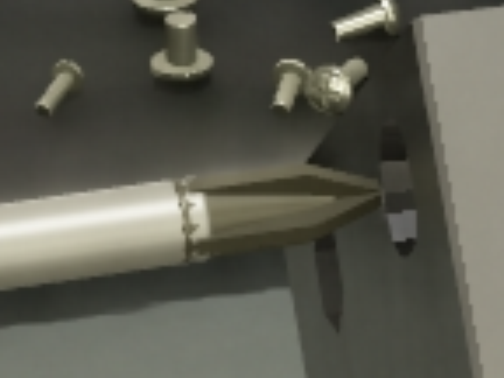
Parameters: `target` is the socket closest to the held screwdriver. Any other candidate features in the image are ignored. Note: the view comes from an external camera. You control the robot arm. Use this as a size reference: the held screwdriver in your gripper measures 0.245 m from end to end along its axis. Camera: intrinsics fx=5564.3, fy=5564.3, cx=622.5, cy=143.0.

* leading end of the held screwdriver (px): [379, 193]
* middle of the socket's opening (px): [398, 188]
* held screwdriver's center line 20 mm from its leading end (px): [85, 235]
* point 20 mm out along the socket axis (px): [104, 226]
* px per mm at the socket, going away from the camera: 3.2
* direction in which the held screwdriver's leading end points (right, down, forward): [0.96, -0.14, 0.24]
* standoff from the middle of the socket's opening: 1.3 mm
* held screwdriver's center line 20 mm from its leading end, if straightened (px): [85, 231]
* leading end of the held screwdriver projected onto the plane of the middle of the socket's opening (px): [398, 191]
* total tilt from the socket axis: 1.2°
